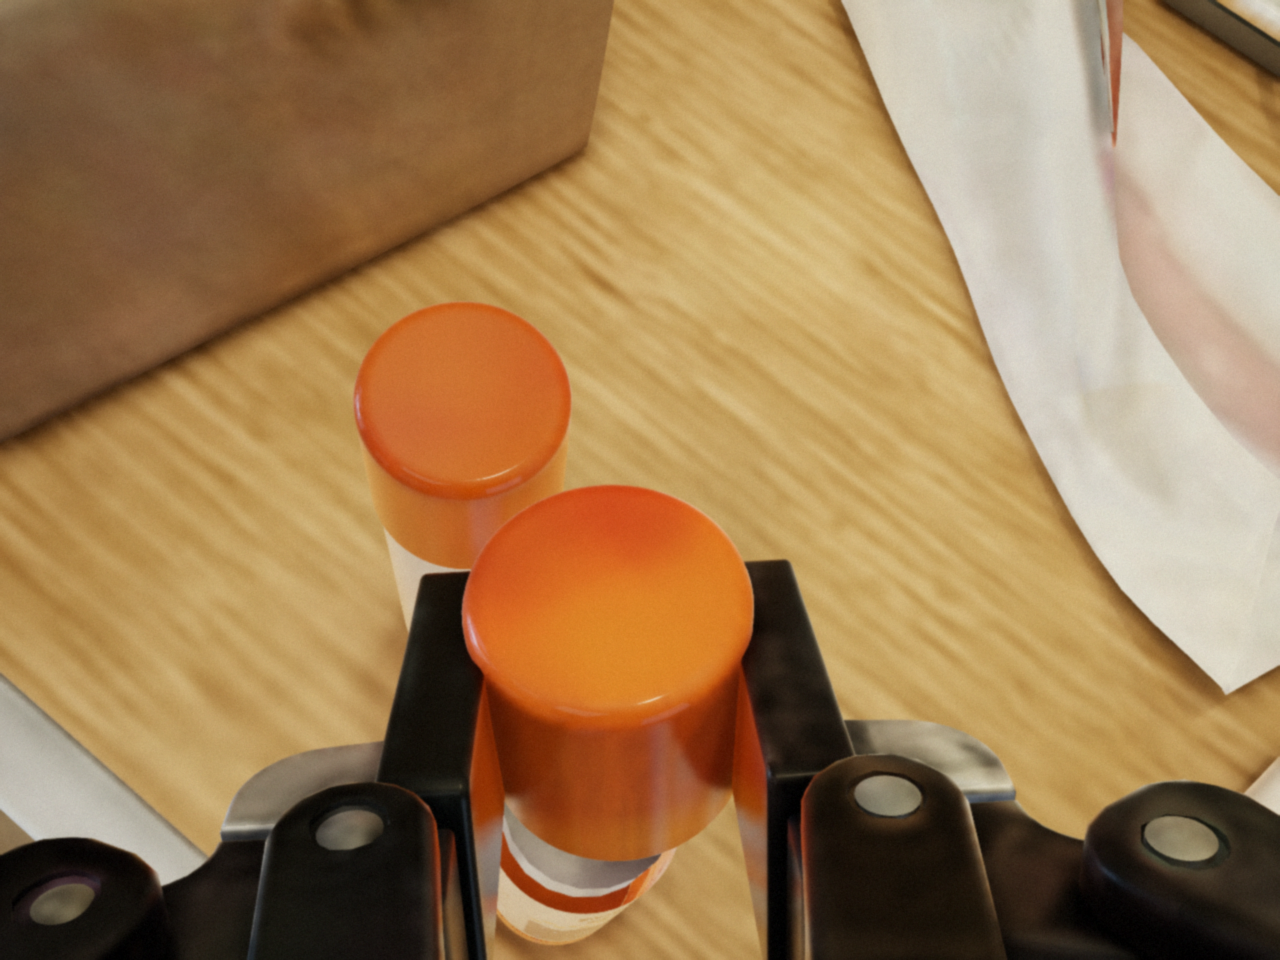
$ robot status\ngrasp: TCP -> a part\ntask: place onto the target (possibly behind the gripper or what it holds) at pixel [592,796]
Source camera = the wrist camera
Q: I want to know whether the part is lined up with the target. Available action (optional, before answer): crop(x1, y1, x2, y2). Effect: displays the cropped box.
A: crop(340, 460, 840, 960)
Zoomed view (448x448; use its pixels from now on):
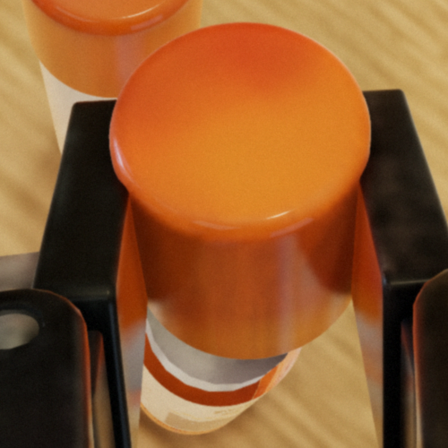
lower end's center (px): [248, 252]
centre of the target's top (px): [226, 301]
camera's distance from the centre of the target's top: 16.9 cm
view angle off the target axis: 9 deg
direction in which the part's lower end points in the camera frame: [0.01, 0.63, 0.78]

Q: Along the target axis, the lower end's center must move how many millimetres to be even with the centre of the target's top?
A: Can't tell exactly from nearly end-on: roughly 16 to 34 mm. A look from the side would help.
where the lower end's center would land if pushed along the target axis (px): [233, 285]

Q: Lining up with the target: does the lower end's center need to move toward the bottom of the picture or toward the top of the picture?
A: down

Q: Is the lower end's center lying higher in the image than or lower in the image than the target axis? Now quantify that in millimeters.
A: higher, 2.2 mm

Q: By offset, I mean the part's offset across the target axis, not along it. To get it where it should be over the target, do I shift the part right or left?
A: left

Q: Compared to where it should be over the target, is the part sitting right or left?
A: right

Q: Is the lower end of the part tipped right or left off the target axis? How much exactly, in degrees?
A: right, 7 deg

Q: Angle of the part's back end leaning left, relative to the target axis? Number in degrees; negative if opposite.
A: 7

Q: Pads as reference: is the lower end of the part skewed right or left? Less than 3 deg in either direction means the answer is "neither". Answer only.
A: neither

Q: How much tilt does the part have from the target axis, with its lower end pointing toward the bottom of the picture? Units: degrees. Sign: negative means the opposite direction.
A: 18

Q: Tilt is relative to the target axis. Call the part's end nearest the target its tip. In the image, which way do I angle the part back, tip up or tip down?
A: Tip up
